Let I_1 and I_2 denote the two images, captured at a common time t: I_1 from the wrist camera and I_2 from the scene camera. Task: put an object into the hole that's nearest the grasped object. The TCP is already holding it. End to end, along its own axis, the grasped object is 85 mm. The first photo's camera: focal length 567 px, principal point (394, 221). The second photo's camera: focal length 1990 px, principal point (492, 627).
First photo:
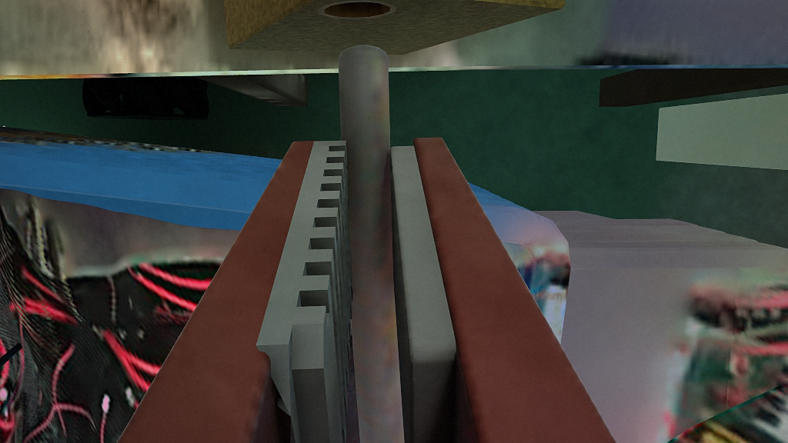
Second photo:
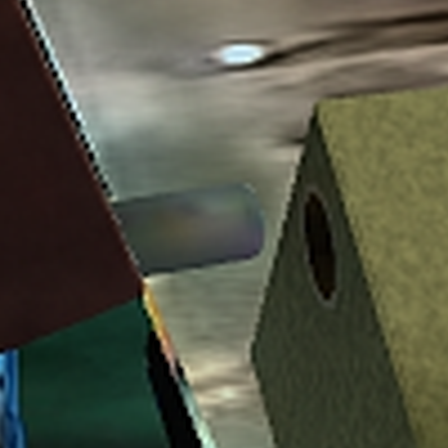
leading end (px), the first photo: (362, 45)
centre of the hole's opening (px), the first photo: (357, 10)
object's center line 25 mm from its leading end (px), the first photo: (373, 238)
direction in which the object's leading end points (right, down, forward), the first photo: [-0.05, -0.97, -0.23]
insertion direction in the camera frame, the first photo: [-0.06, -0.99, -0.14]
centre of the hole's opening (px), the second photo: (319, 246)
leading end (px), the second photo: (262, 216)
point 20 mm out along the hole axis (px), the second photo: (82, 277)
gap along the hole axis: 5.0 mm
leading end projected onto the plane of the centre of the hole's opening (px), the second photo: (321, 209)
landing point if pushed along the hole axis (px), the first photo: (359, 3)

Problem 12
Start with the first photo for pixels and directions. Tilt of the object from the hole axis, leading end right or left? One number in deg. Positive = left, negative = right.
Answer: 0

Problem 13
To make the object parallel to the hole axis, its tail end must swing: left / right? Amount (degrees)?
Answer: 0°

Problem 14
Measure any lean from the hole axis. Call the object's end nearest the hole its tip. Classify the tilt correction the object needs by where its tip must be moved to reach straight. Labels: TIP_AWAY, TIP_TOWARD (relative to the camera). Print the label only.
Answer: TIP_AWAY

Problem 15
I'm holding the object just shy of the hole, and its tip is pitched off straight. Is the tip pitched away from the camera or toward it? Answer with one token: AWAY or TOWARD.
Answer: TOWARD

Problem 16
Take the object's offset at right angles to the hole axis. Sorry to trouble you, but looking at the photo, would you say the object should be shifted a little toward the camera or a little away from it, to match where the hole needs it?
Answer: away

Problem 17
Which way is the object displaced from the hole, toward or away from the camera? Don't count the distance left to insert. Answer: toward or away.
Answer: toward
